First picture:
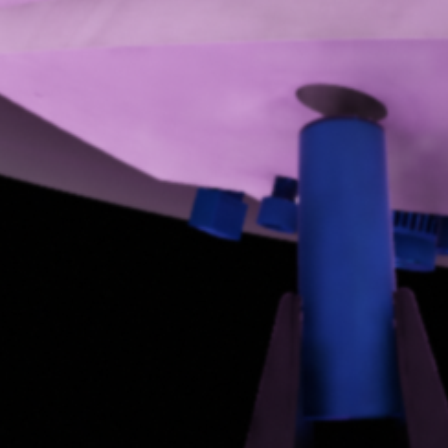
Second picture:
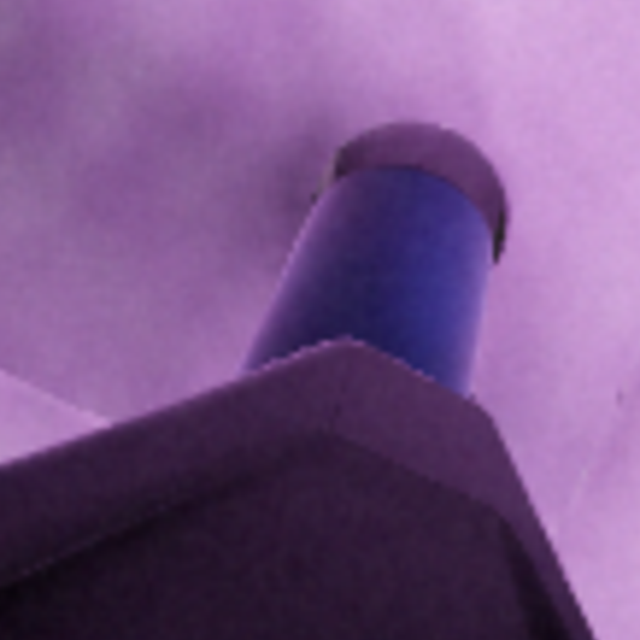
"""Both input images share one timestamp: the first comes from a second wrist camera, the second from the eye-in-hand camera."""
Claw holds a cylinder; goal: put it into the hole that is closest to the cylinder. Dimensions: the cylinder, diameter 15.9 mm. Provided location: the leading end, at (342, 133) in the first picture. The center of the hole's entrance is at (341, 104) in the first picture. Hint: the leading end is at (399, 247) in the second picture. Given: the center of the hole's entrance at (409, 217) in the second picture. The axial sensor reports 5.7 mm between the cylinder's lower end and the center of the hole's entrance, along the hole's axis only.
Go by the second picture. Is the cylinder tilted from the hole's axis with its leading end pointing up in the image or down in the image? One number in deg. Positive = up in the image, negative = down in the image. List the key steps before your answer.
Leading end at (399, 247)
10 mm back along its center line: (380, 306)
If it were straight, that would be at (389, 274)
The difference has a component of 33.2 px down in the image
At about 12.52 px/mm, that's 33.2 / 12.52 = 2.7 mm
Its back end leans asin(2.7 / 10) = 16° that way, so its leading end points up in the image
Answer: 16
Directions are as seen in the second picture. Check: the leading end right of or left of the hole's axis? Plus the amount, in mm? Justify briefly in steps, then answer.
Leading end at (399, 247), hole at (409, 217)
Gap along the axis ≈ 5.7 mm
Pushed straight in, it lands at (403, 233)
Its miss has a component of 5.8 px left
Scale that way ≈ 11.3 px/mm
Offset = 5.8 / 11.3 = 0.5 mm
Answer: left, 0.5 mm
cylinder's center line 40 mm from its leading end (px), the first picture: (349, 360)
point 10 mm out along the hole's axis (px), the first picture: (329, 155)
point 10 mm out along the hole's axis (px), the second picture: (401, 240)
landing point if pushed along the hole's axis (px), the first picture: (348, 105)
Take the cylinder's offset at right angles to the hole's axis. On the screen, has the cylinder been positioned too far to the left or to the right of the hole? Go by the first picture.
It has been positioned too far to the right.
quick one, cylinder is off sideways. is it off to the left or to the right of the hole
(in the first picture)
to the right
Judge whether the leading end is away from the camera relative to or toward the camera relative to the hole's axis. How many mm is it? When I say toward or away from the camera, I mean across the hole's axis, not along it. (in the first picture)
toward, 0.8 mm
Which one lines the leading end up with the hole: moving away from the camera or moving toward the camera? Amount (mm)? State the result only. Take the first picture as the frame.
away, 0.8 mm
